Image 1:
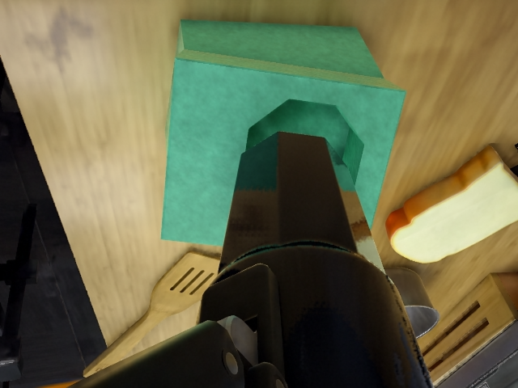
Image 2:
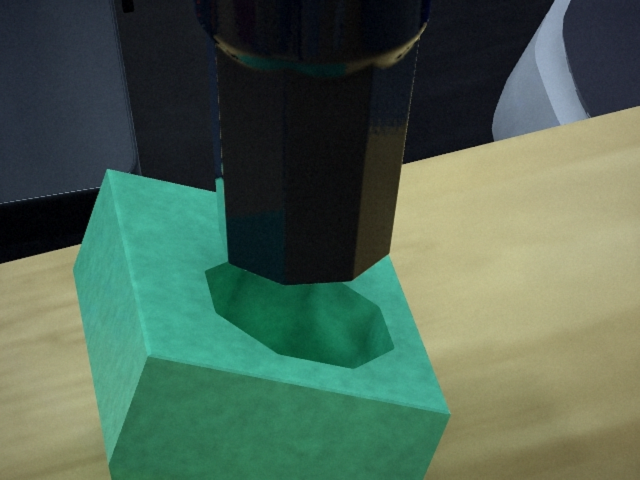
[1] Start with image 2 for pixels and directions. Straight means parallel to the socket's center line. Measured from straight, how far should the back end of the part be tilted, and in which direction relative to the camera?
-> 6°, away from the camera

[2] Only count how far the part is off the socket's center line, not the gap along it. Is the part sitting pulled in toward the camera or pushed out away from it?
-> Pushed out away from the camera, 5.7 mm.

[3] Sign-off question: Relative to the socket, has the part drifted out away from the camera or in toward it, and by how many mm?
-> Out away from the camera, 5.7 mm

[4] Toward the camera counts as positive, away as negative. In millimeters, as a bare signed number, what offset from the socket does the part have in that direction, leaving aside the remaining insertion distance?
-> -5.7

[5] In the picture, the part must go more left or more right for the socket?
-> More right

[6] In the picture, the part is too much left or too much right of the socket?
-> Too much left

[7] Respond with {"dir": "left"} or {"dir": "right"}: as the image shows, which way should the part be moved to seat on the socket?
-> {"dir": "right"}

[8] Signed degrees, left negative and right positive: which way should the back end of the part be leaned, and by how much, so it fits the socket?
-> +16°

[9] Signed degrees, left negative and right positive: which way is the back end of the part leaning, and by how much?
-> -16°
